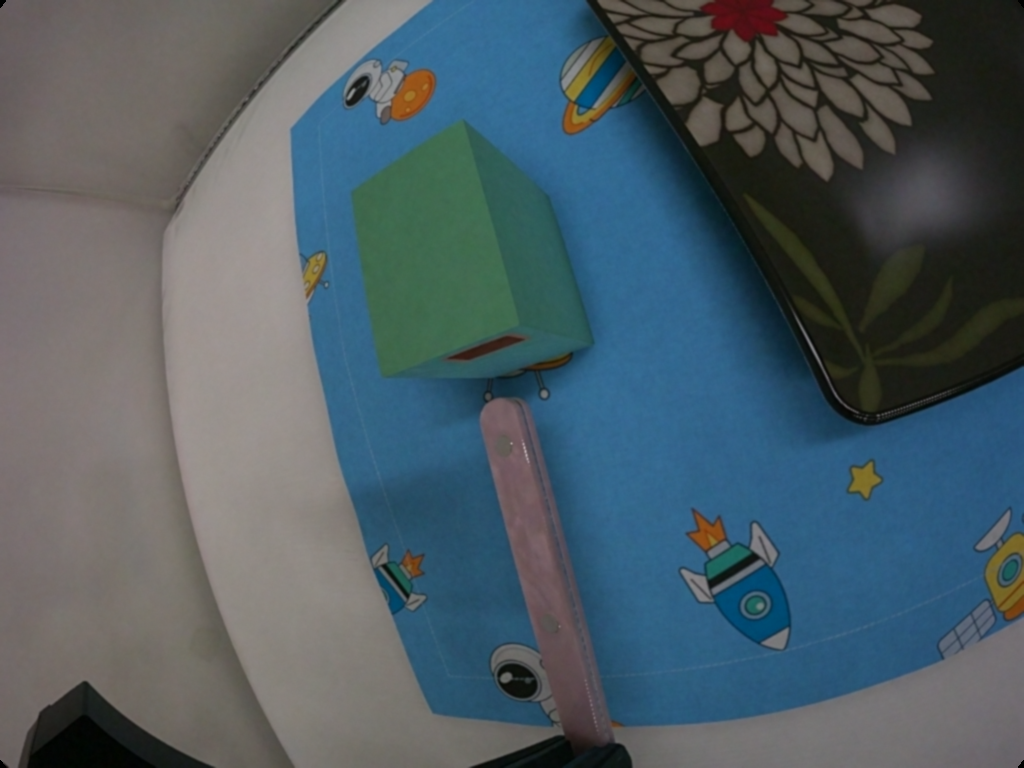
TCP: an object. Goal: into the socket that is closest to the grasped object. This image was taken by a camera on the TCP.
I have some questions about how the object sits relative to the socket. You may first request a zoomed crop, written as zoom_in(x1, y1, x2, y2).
zoom_in(310, 320, 600, 610)
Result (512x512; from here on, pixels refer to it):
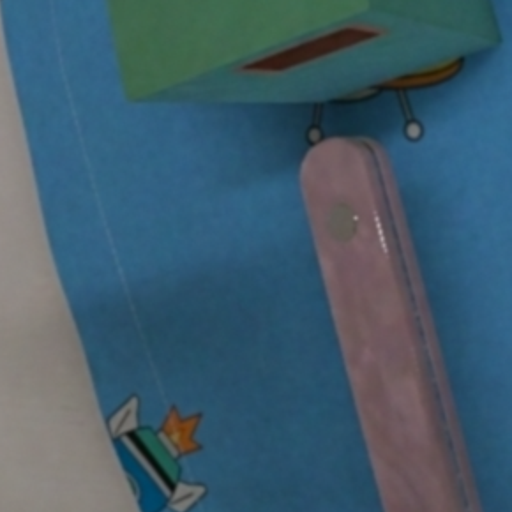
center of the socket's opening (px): (310, 50)
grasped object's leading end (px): (336, 139)
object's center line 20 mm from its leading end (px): (371, 276)
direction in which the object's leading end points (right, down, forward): [-0.25, -0.94, 0.23]
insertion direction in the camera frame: [-0.25, -0.96, 0.11]
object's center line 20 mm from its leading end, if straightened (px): (370, 275)
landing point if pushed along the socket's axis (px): (315, 57)

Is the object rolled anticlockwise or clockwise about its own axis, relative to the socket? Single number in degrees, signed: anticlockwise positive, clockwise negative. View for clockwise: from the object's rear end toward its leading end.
13

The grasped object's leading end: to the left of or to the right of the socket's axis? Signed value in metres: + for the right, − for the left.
0.0004

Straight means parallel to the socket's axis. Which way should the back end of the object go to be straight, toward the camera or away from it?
Away from the camera, by 7°.

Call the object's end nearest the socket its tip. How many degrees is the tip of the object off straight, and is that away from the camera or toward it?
7°, away from the camera

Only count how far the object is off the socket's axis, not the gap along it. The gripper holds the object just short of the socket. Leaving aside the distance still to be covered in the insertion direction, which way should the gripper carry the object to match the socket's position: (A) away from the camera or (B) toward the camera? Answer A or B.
B

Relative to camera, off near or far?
Far
